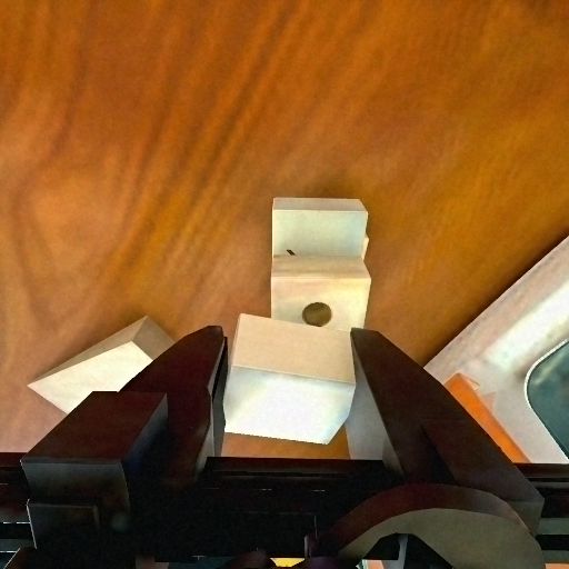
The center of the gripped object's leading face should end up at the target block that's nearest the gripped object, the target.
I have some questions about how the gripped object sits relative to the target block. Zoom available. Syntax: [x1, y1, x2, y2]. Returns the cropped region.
[70, 180, 400, 510]
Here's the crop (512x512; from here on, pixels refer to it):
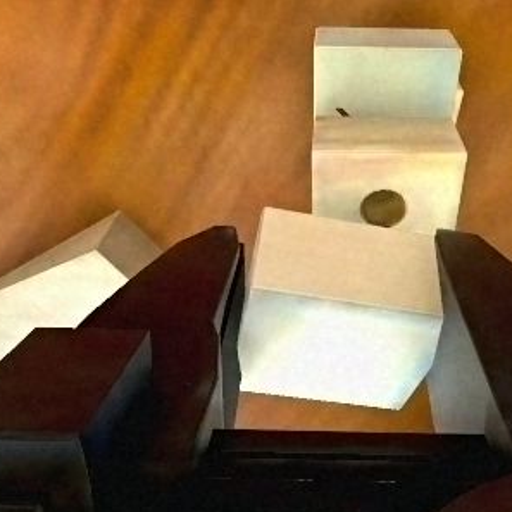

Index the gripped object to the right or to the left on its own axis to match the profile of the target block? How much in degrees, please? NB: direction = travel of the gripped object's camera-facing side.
left, 13 deg

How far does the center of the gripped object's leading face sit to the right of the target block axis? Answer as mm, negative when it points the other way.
-10.0

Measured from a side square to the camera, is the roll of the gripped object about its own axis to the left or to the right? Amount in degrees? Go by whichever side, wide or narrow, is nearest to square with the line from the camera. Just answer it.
right, 14 deg

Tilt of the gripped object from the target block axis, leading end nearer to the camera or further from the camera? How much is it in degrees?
nearer, 10 deg

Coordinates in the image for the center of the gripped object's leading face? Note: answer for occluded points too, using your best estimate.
(337, 276)

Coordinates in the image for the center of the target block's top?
(385, 212)

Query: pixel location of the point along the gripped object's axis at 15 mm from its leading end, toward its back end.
(336, 355)

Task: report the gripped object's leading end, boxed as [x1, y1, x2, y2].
[240, 204, 449, 332]

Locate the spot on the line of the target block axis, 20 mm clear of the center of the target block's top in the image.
(394, 280)

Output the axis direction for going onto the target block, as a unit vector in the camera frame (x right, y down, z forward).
[0.01, -0.51, 0.86]

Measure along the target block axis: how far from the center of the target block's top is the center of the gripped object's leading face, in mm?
18.2 mm

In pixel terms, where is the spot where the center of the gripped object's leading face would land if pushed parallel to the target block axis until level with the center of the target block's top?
(336, 214)
